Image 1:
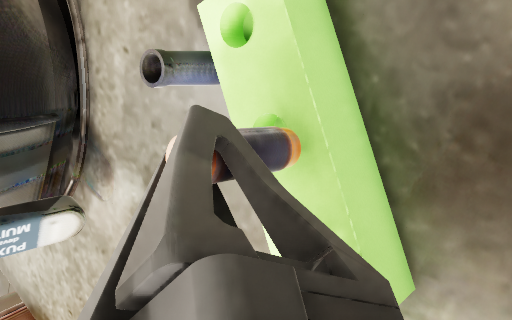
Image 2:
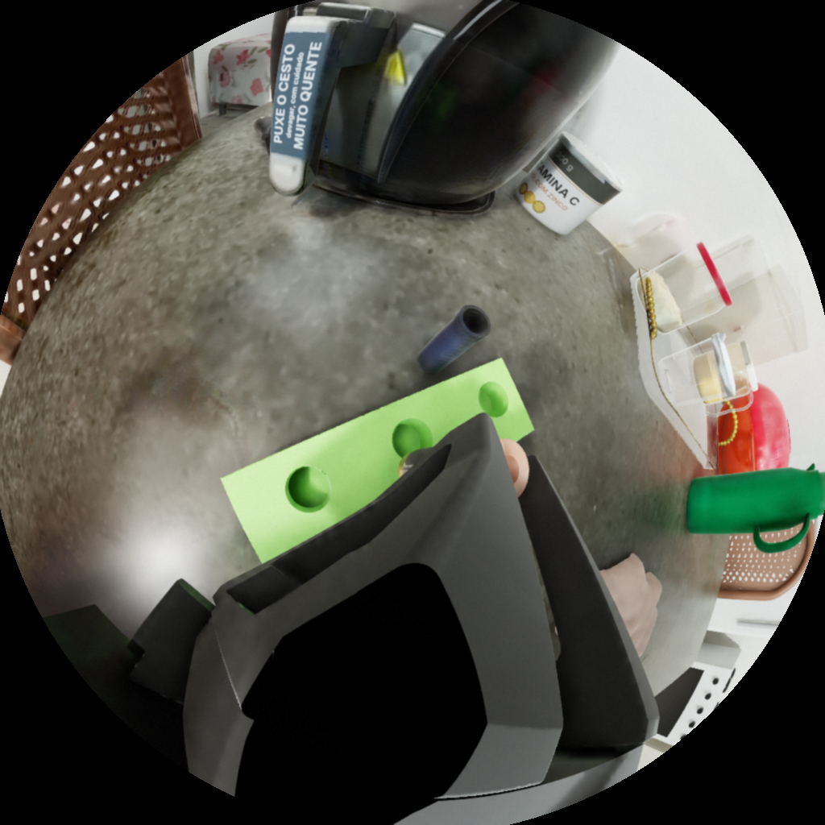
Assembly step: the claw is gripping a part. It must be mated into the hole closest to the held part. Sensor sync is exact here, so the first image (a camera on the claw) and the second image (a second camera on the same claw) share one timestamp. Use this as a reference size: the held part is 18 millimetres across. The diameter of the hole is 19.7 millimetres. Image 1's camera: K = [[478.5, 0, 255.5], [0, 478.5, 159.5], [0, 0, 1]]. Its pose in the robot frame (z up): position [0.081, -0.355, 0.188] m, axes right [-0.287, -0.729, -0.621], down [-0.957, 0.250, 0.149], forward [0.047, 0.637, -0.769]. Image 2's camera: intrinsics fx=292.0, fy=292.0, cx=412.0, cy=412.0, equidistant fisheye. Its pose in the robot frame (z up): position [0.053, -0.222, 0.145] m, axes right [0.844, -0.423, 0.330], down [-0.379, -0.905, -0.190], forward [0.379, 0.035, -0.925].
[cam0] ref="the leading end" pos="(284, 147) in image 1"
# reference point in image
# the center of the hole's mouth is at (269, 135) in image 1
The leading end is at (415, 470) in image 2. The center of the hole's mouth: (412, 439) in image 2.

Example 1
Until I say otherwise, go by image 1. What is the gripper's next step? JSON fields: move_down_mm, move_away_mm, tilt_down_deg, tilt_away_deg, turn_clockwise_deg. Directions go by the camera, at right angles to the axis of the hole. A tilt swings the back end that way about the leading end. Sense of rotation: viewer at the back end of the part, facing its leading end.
{"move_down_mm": -6.3, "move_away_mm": 12.8, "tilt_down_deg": 3, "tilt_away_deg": 2, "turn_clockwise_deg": 0}
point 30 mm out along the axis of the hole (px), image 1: (223, 144)
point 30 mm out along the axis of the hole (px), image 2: (440, 431)
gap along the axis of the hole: 8.3 mm
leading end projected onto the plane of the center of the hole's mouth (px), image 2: (409, 470)
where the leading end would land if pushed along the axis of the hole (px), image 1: (295, 145)
